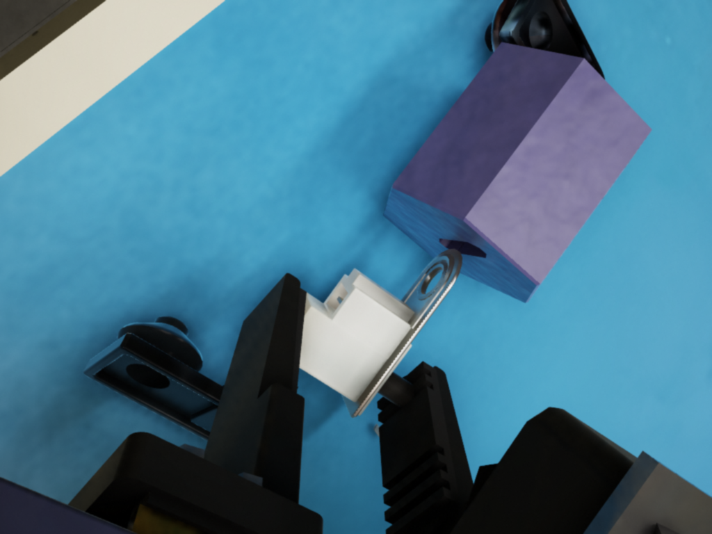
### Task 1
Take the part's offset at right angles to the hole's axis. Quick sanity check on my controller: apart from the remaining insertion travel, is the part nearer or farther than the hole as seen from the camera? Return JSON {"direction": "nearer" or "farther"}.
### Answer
{"direction": "farther"}
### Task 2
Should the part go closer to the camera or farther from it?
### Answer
Closer
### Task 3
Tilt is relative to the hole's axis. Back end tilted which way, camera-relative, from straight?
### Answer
Away from the camera.
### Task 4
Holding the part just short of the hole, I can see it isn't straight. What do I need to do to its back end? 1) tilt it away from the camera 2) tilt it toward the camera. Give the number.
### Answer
2
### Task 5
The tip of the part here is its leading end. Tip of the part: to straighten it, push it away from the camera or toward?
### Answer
Away
